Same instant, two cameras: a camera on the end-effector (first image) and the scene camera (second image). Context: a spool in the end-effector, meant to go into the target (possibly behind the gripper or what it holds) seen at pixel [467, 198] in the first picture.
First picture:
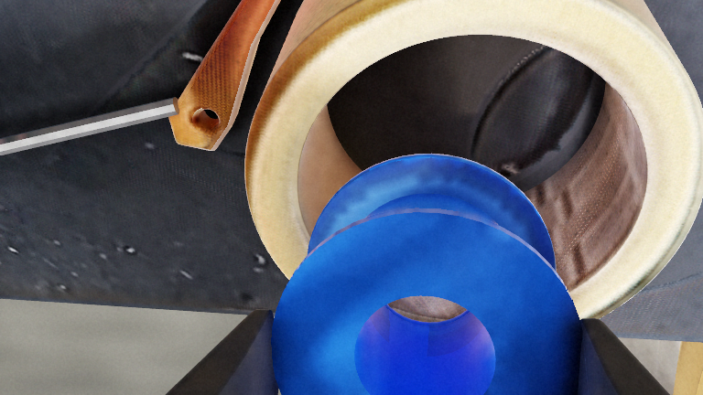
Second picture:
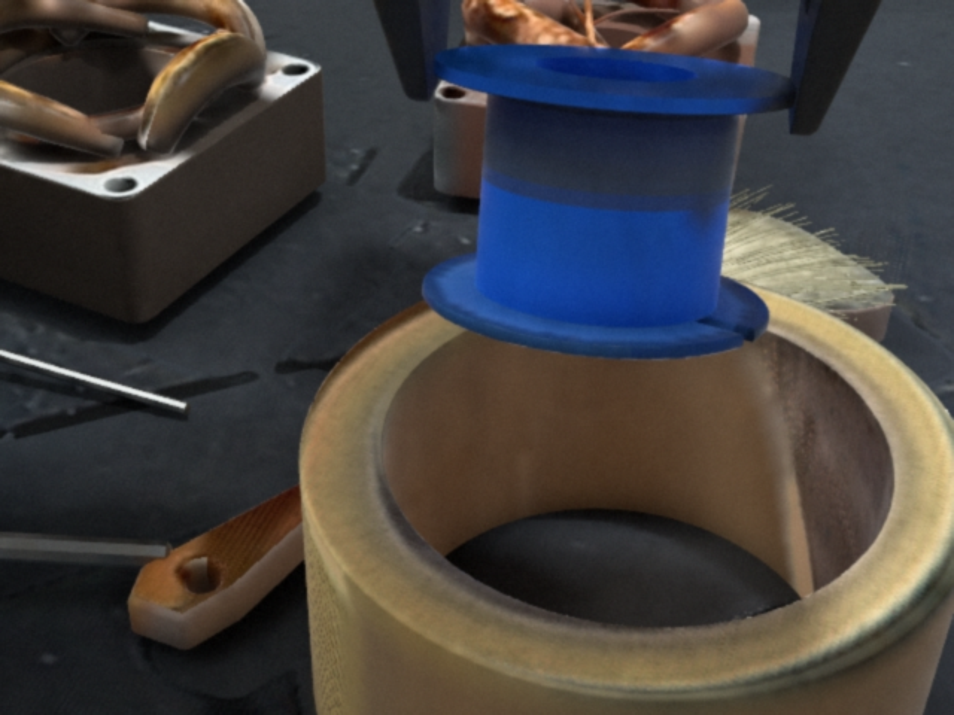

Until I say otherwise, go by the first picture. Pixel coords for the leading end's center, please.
[428, 271]
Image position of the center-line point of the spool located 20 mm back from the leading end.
[427, 318]
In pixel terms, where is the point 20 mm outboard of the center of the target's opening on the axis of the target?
[470, 254]
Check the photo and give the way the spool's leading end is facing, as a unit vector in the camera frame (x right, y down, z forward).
[0.12, -0.32, 0.94]
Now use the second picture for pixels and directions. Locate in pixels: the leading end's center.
[594, 303]
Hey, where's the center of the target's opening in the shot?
[637, 439]
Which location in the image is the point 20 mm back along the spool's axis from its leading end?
[607, 168]
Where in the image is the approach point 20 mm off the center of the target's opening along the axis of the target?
[649, 334]
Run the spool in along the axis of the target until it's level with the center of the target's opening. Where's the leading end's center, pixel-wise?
[582, 436]
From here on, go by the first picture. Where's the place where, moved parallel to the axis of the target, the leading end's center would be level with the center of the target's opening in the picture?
[430, 200]
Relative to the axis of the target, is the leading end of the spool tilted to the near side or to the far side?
far side
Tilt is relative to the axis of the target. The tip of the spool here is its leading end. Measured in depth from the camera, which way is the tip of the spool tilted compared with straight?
Away from the camera
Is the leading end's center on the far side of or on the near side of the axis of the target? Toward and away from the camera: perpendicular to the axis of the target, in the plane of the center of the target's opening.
far side
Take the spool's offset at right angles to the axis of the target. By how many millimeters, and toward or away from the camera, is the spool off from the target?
0.6 mm away from the camera.
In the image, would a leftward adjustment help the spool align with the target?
No
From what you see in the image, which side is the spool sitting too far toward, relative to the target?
The left
